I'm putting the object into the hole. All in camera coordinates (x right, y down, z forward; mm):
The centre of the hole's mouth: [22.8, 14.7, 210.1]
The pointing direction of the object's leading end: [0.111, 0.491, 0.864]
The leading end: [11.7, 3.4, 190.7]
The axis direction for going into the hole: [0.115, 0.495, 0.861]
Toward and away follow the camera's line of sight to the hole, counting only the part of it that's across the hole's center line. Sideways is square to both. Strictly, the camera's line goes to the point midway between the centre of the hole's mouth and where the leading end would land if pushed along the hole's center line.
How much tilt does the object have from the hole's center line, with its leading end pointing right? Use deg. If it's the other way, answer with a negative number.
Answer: 0

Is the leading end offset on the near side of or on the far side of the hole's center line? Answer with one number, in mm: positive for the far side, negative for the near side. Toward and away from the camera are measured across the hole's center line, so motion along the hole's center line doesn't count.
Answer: 0.4

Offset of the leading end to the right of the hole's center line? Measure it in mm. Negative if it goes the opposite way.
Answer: -8.4
